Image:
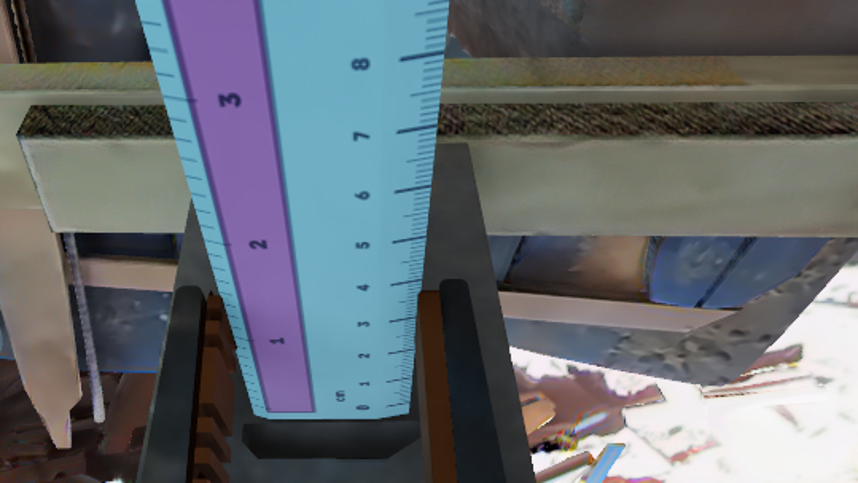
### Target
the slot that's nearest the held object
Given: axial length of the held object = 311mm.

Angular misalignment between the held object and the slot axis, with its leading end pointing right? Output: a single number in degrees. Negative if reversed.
-0.6

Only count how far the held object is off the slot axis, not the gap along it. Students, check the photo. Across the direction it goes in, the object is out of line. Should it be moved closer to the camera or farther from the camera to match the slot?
Closer

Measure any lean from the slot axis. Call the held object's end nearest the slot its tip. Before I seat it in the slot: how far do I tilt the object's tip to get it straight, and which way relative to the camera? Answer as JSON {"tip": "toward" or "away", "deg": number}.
{"tip": "toward", "deg": 7.6}

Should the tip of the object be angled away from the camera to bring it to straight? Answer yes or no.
no
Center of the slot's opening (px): (331, 440)
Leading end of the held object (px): (330, 414)
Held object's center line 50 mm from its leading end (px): (316, 262)
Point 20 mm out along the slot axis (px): (324, 381)
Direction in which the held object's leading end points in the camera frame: [0.10, 0.61, 0.78]
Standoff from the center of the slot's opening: 5.2 mm
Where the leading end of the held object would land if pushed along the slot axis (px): (332, 428)
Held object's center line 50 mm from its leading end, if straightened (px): (307, 226)
